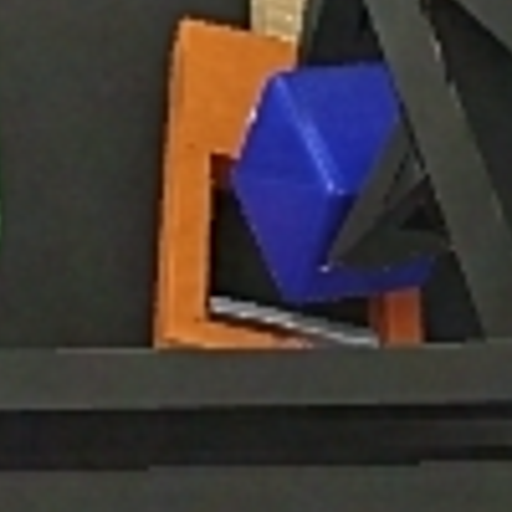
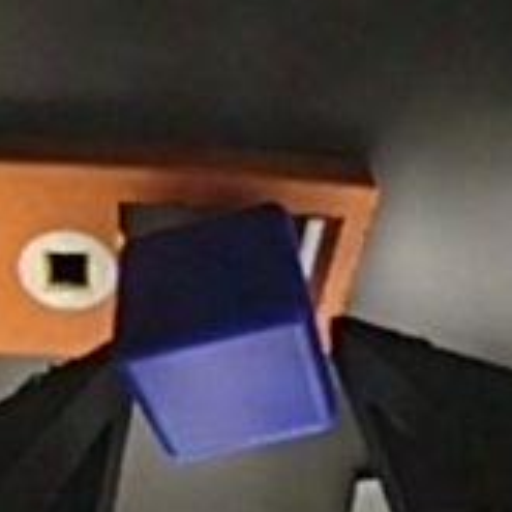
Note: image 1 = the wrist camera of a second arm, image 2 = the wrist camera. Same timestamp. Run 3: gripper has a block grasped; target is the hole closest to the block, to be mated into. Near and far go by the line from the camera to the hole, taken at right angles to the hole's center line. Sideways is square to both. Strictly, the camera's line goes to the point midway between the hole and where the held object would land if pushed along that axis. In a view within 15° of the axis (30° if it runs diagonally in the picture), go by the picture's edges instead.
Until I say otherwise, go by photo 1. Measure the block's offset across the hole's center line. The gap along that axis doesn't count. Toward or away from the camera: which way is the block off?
Away from the camera
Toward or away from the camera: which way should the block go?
Toward the camera
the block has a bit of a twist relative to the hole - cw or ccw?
ccw
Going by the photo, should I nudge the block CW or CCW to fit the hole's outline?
Nudge it 22° CW.
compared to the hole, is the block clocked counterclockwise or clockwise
counterclockwise
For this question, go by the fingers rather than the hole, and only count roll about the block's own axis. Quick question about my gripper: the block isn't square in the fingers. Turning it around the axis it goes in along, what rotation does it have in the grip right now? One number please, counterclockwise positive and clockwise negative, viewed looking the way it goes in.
11°
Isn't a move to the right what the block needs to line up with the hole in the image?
No
